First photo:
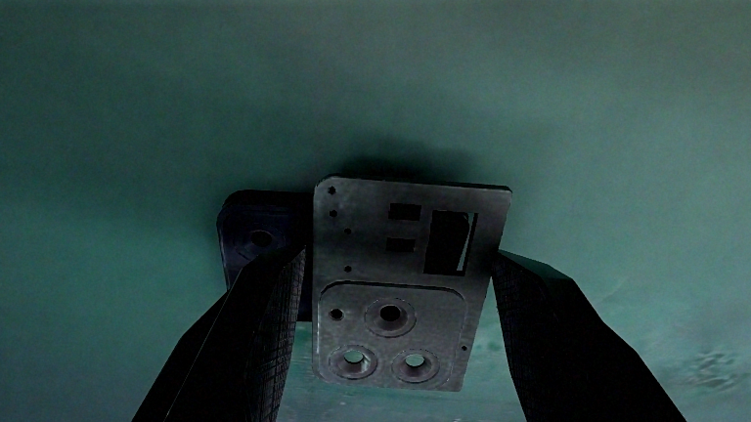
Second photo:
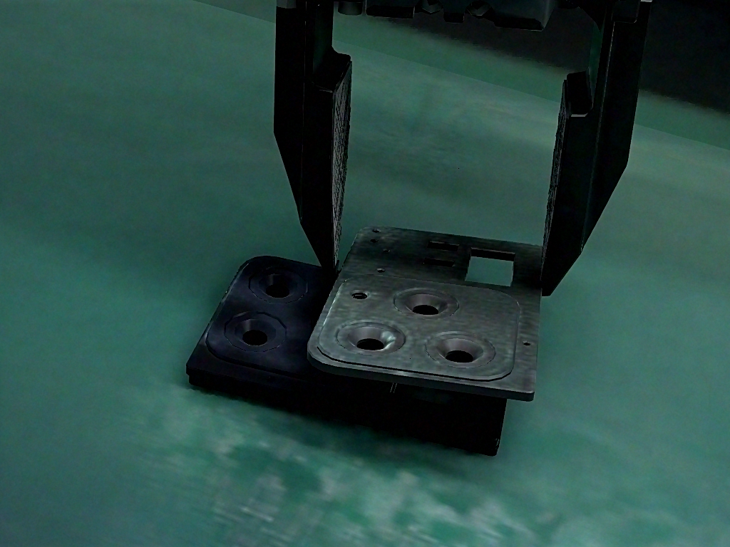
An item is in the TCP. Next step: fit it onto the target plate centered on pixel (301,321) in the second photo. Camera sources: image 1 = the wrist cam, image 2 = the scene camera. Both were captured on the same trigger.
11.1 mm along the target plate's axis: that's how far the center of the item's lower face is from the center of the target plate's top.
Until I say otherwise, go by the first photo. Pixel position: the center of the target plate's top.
(294, 275)

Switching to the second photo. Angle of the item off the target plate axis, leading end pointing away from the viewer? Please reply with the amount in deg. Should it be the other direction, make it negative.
-9.3

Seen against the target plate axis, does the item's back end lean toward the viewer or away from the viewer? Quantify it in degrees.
Away, 9.3°

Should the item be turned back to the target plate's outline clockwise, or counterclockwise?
clockwise

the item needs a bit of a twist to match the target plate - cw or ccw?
cw

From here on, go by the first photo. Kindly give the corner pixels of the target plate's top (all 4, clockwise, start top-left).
(212, 209), (370, 217), (355, 325), (230, 323)

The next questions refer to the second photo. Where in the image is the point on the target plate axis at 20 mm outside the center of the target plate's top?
(308, 257)

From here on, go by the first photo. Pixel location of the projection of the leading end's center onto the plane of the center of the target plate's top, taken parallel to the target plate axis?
(394, 269)

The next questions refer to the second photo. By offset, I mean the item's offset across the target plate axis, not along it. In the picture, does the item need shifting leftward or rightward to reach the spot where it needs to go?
It needs shifting leftward.

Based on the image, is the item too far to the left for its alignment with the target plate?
No

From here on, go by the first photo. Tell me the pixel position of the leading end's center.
(398, 295)

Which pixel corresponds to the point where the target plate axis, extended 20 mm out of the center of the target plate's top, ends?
(286, 327)

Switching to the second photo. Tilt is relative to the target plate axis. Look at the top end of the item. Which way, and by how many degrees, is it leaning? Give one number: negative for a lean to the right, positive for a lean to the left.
+4.1°

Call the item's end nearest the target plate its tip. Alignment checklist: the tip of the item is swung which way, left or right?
right

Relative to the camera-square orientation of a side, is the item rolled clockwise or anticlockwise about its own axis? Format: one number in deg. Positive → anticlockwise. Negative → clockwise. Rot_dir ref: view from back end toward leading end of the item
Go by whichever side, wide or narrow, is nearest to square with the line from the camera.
-4.3

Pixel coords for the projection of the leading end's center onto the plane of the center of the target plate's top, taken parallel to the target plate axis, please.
(428, 339)

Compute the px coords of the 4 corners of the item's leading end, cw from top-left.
(360, 230), (544, 253), (533, 402), (299, 369)

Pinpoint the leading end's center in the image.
(435, 304)

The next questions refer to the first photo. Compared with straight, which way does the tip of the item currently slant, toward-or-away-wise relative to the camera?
Away from the camera
